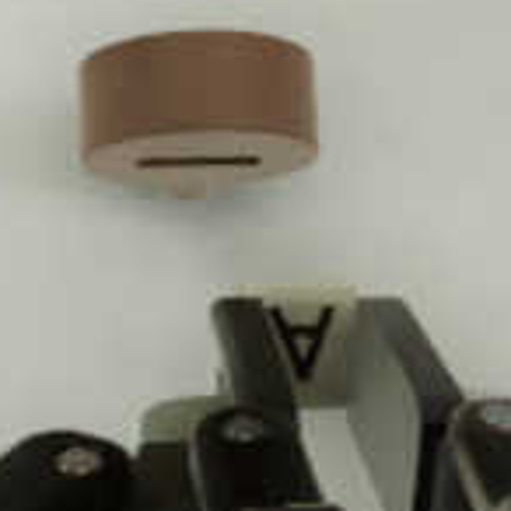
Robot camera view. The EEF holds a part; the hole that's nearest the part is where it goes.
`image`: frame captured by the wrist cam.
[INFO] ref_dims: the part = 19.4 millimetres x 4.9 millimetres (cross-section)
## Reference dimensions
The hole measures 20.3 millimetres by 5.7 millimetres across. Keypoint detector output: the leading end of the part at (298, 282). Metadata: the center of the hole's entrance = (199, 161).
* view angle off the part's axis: 82°
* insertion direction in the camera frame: [-0.03, -0.99, 0.13]
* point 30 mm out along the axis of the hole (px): (207, 348)
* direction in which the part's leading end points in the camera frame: [-0.02, -0.99, 0.14]
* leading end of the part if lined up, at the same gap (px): (205, 292)
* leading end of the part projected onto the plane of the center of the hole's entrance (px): (290, 147)
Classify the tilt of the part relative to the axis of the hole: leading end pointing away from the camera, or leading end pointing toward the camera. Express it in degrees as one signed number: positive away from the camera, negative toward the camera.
1
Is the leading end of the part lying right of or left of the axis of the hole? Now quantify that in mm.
right, 14.5 mm
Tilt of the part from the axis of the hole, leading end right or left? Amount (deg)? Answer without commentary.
right, 1°
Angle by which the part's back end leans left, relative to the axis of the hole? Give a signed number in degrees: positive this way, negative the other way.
1
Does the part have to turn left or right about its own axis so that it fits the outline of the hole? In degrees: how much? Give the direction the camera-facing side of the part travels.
right, 1°
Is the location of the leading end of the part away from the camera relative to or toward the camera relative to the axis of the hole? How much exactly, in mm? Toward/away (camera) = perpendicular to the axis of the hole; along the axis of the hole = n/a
Unclear from this view: probably between 15.0 mm toward and 4.0 mm toward. A closer look or another angle would help.
